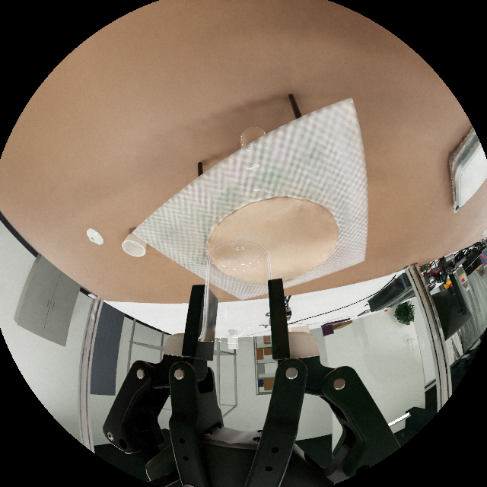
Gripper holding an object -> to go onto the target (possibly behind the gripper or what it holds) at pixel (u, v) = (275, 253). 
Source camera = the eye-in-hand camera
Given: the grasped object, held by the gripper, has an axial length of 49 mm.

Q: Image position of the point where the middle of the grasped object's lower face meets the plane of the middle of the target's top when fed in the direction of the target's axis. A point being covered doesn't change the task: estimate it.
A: (238, 246)
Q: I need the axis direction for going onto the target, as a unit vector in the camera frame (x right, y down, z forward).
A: [-0.03, -0.78, 0.62]
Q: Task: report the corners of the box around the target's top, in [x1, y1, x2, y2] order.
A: [208, 199, 339, 283]
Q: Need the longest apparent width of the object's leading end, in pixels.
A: 53 px
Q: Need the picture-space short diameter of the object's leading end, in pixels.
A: 26 px
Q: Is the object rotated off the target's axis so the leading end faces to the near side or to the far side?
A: Near side
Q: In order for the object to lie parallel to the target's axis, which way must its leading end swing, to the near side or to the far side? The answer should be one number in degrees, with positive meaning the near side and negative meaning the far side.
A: -6
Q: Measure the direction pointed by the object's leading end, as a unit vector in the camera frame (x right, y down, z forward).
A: [-0.01, -0.84, 0.54]
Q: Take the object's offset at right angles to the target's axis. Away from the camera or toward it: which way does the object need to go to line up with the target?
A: away
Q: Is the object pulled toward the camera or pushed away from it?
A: pulled
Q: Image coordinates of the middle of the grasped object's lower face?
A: (238, 252)
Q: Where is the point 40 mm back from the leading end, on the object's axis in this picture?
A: (238, 324)
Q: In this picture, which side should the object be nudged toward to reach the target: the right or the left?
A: It should be nudged toward the right.
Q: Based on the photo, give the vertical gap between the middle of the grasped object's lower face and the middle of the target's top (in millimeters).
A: 4.2 mm
